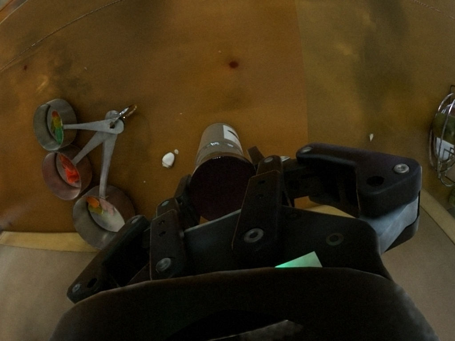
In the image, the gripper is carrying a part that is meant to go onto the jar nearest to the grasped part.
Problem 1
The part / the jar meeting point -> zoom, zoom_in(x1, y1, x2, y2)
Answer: zoom_in(150, 120, 300, 270)
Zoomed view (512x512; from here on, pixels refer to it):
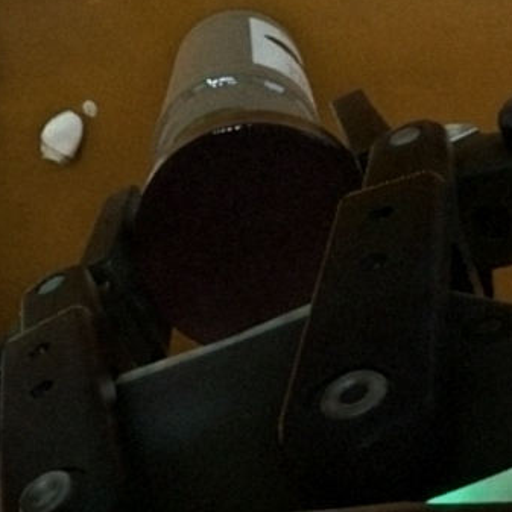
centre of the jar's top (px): [238, 178]
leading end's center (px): [258, 225]
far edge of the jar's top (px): [241, 252]
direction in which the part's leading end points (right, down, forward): [-0.01, -0.27, 0.96]
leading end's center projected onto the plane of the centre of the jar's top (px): [254, 161]
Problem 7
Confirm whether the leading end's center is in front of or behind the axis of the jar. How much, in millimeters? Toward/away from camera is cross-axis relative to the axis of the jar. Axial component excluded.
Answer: in front, 4 mm
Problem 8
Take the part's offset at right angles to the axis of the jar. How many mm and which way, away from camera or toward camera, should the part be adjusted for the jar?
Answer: 4 mm away from the camera.
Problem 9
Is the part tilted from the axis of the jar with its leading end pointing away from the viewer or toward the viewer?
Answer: away
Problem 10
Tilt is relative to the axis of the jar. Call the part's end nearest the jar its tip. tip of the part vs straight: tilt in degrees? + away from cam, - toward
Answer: +8.6°
